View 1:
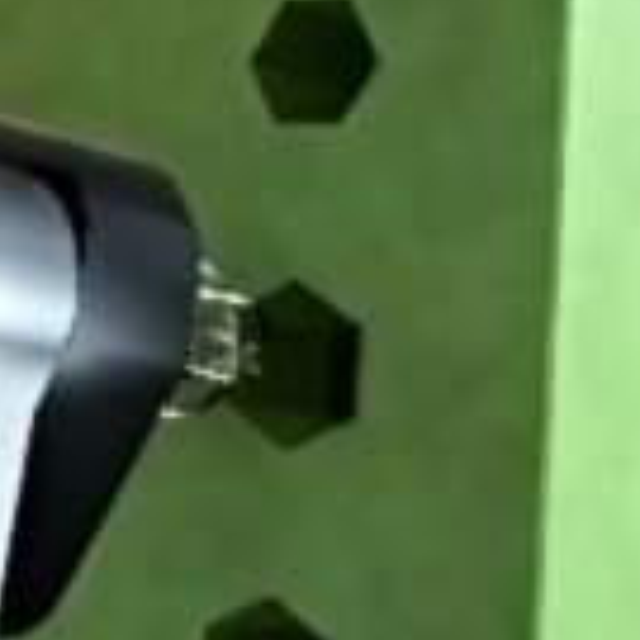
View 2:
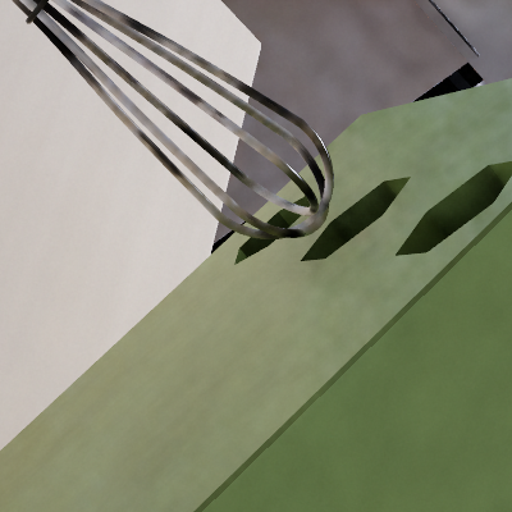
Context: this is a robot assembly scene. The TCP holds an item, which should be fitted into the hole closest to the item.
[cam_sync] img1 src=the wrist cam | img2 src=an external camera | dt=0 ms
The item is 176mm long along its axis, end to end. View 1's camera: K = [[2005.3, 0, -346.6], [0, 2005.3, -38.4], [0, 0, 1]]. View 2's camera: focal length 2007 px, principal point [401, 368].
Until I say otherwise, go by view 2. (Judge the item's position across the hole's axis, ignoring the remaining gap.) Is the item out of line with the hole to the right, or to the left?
left
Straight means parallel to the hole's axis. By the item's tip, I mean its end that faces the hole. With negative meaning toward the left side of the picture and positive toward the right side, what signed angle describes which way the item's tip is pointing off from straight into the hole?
+11.2°
